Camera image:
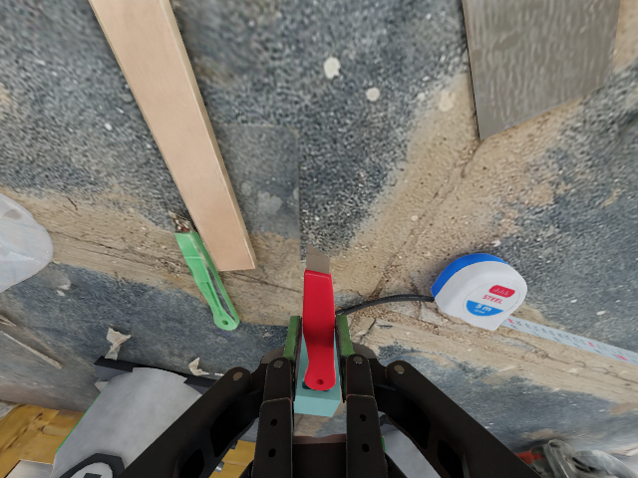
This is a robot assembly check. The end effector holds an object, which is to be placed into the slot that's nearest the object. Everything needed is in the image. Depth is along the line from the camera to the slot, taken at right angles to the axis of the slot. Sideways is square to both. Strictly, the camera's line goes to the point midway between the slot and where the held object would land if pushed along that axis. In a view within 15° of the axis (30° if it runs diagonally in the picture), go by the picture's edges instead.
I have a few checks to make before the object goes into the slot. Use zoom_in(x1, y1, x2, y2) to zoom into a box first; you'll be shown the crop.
zoom_in(270, 330, 400, 460)
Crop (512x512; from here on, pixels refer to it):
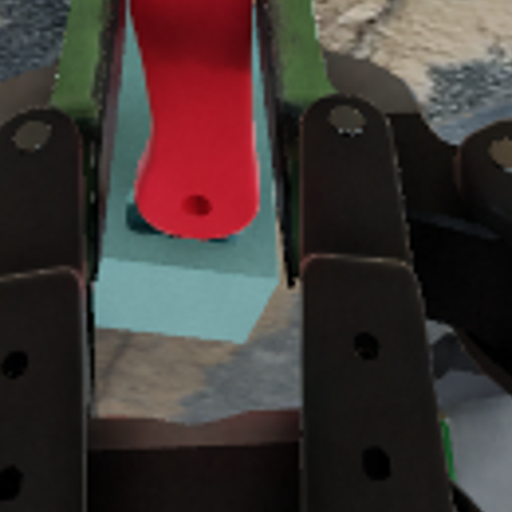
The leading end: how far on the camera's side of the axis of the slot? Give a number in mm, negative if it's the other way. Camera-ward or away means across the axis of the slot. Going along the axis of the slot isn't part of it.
6.3
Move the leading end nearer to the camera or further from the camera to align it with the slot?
Further
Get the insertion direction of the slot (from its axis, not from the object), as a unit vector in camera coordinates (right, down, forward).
[-0.19, 0.84, 0.51]
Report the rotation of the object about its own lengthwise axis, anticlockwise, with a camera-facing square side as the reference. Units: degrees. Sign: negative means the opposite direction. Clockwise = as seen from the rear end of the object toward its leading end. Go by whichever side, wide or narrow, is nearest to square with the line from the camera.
-5.4
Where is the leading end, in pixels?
[198, 223]
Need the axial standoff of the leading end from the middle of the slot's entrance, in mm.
13.1
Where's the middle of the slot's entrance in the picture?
[184, 215]
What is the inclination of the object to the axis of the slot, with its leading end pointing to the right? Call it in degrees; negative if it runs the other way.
13.2
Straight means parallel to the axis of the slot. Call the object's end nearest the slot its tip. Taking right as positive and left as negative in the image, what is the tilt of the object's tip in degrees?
13.2°
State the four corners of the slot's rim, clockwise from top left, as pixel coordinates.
[128, 186], [241, 201], [242, 245], [124, 230]
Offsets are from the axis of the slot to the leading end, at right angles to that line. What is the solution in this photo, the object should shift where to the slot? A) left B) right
A
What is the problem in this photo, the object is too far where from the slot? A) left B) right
B
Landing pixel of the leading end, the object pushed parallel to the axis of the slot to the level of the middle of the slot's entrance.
[186, 251]
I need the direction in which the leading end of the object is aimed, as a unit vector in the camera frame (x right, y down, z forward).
[0.02, 0.89, 0.46]
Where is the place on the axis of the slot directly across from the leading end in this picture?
[195, 187]
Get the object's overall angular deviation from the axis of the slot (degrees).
13.2
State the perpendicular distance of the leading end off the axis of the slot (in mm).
7.1
